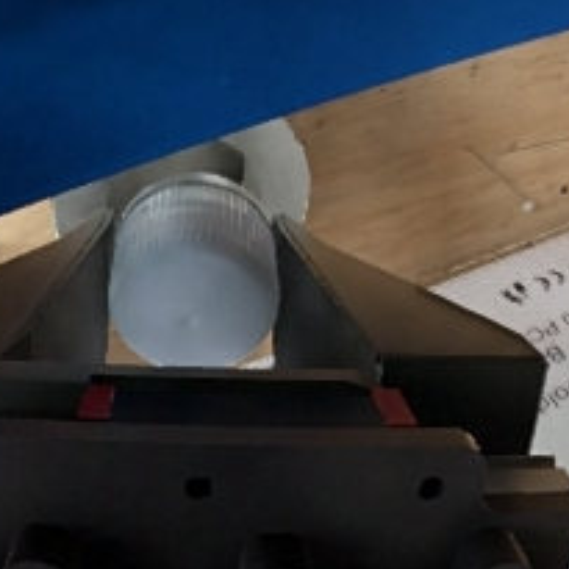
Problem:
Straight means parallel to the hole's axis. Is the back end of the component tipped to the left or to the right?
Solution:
left

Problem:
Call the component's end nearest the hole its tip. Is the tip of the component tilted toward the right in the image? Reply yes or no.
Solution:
yes

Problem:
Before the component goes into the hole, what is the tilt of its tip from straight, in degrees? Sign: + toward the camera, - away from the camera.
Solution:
-5°

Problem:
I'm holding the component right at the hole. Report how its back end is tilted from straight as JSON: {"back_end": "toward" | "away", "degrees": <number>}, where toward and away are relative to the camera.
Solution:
{"back_end": "toward", "degrees": 5}

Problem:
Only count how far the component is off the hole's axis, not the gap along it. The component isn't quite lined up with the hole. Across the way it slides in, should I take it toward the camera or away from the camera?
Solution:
toward
